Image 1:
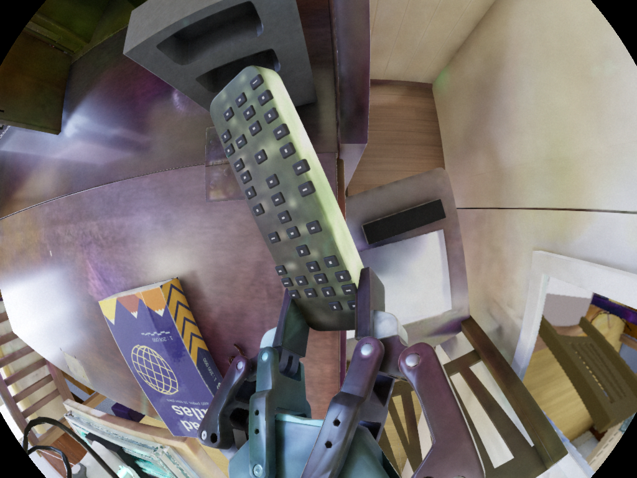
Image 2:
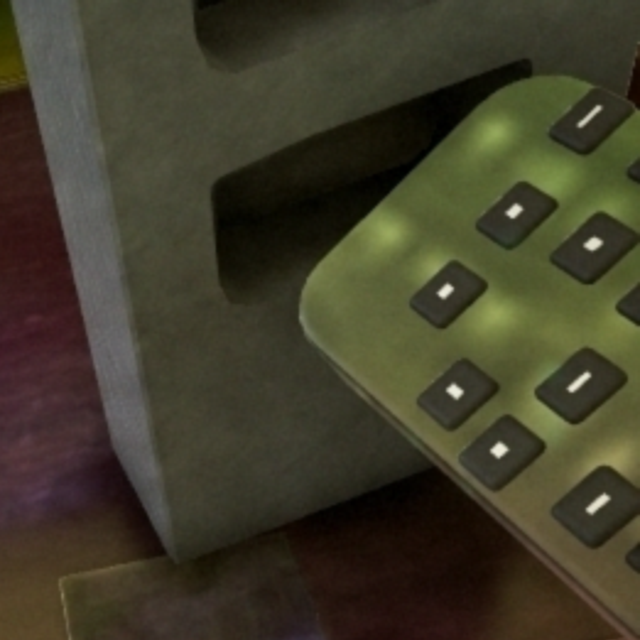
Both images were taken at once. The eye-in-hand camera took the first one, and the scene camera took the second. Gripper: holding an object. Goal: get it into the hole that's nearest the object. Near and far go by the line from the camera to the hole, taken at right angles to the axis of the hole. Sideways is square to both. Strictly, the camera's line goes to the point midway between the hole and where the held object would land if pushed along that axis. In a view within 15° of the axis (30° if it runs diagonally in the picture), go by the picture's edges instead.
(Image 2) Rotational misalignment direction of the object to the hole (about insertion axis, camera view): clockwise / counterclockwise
counterclockwise
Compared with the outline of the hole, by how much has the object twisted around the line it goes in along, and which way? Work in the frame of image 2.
Anticlockwise, 28°.
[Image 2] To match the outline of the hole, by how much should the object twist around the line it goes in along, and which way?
Clockwise, 28°.
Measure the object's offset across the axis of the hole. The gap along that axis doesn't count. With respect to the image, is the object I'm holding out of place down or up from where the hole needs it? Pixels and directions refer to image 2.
up
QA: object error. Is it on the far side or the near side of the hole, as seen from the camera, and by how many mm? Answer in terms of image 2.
Near side, 1.9 mm
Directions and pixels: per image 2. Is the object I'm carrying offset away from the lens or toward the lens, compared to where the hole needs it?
It's offset toward the lens.
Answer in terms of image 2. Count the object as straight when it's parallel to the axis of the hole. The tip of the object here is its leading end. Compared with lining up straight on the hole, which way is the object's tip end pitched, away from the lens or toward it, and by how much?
Toward the lens, 12°
